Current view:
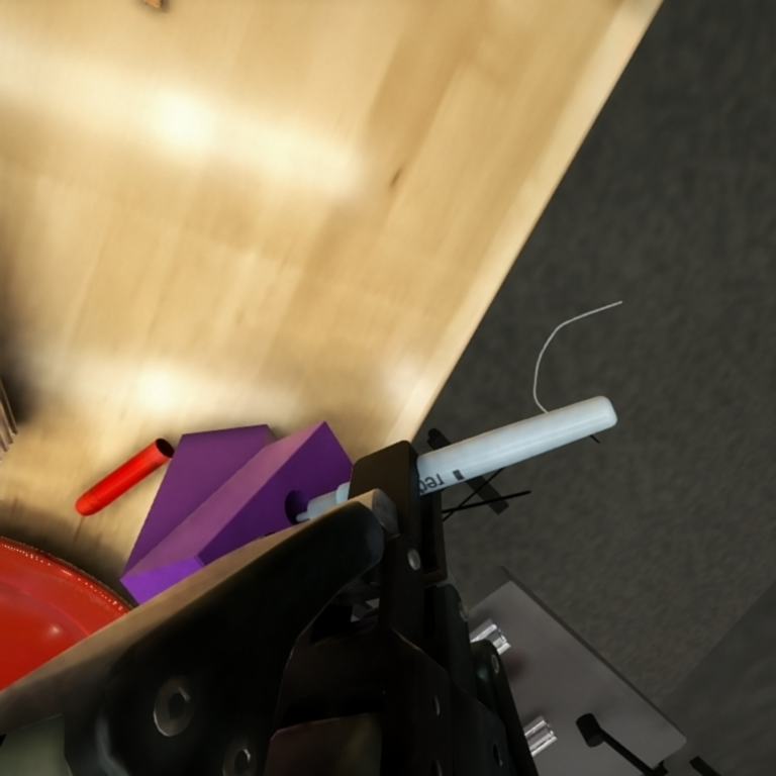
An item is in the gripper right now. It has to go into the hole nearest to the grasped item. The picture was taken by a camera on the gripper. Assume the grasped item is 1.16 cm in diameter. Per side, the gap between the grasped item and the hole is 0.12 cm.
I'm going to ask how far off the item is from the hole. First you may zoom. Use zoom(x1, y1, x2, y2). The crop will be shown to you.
zoom(240, 450, 360, 570)
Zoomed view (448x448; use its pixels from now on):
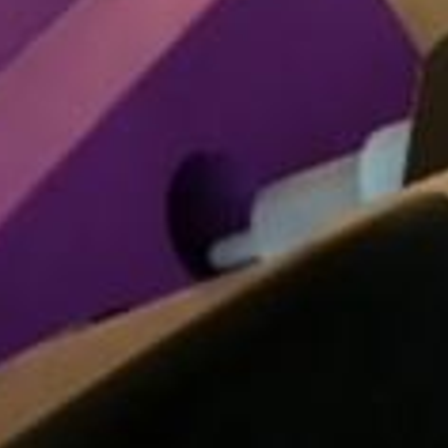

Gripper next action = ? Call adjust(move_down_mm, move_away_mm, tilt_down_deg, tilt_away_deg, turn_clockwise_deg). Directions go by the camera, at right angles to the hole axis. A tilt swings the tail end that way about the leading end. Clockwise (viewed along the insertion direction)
adjust(-3.3, 2.4, 1, -4, 0)
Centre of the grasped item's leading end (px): (213, 257)
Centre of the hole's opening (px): (219, 219)
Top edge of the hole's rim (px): (201, 149)
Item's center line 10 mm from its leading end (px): (293, 229)
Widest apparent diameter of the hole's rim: 144 px
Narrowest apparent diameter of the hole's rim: 100 px
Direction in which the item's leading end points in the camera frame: [-0.83, 0.38, 0.40]
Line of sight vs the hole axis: 47°
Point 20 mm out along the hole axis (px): (375, 168)

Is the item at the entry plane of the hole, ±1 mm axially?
Yes
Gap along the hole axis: 0.2 mm
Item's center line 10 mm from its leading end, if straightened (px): (289, 233)
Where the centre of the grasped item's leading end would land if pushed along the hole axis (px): (211, 258)
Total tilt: 4°
